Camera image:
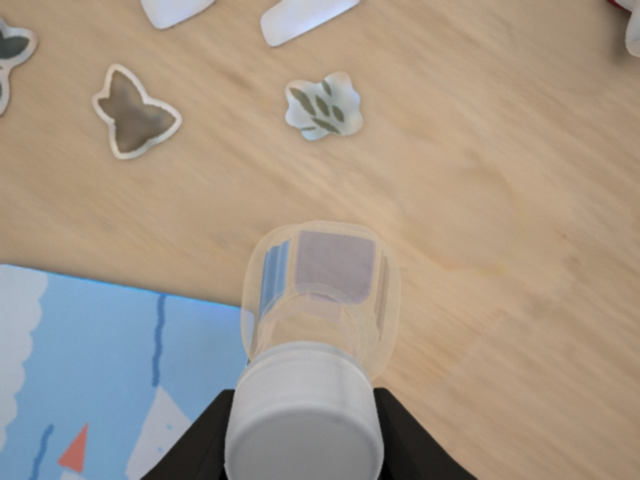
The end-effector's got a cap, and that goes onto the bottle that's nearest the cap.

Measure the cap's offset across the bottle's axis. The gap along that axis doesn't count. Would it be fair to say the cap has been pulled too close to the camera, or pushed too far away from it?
pushed
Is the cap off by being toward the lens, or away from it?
Away from the lens, 5 mm.
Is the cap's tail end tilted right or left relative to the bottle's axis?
Right
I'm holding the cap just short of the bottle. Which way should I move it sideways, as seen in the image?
Left.
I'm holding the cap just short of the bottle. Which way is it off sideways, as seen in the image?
Right.
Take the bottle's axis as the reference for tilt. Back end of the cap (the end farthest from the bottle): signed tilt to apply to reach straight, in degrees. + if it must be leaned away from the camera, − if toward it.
-18°
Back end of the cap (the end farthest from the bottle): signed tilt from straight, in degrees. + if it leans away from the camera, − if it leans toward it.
18°
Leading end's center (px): (304, 390)
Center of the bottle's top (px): (305, 356)
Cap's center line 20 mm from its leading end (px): (303, 461)
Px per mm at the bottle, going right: 3.9
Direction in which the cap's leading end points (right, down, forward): [-0.03, -0.40, 0.91]
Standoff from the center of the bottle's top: 9 mm
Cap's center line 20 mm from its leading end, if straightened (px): (293, 431)
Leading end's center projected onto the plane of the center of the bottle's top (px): (307, 376)
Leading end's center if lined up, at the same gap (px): (301, 368)
